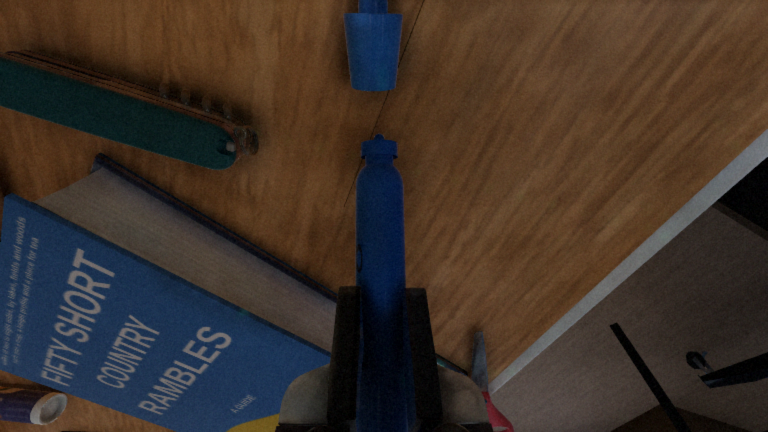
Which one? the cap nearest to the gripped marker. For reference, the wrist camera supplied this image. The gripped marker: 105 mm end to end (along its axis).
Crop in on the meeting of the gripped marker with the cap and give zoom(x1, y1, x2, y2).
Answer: zoom(300, 50, 520, 270)
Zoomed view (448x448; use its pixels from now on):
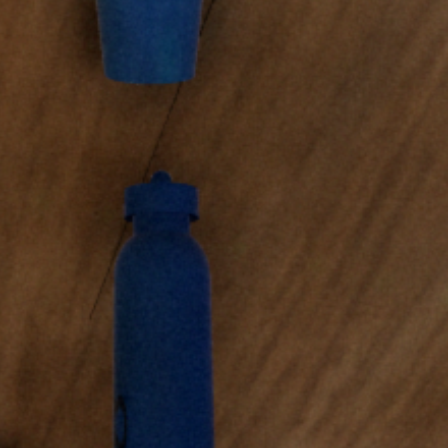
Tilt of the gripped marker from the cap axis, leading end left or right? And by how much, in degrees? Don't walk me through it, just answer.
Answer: left, 1 degree
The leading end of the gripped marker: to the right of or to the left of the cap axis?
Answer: right
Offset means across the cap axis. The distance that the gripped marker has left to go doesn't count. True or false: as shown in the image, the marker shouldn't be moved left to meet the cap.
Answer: False
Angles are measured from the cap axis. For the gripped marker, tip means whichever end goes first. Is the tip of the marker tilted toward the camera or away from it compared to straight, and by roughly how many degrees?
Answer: Away from the camera, 32°
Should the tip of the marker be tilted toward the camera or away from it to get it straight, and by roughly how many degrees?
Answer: Toward the camera, 32°
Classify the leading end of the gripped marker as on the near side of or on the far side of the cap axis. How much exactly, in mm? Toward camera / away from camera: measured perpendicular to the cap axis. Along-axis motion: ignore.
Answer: near side, 6.7 mm
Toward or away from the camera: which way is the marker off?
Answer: Toward the camera
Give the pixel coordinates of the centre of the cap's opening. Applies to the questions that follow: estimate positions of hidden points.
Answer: [149, 75]
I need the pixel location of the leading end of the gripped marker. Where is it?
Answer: [161, 170]
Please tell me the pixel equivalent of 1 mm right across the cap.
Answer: 5.9
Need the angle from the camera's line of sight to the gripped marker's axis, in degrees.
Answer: 76 degrees
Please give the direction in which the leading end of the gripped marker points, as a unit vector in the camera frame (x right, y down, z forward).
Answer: [-0.01, -1.00, -0.01]
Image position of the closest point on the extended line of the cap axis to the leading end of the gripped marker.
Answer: [150, 158]
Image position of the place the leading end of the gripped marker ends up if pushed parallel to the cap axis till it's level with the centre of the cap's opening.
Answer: [161, 83]
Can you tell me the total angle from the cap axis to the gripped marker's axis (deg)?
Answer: 32 degrees
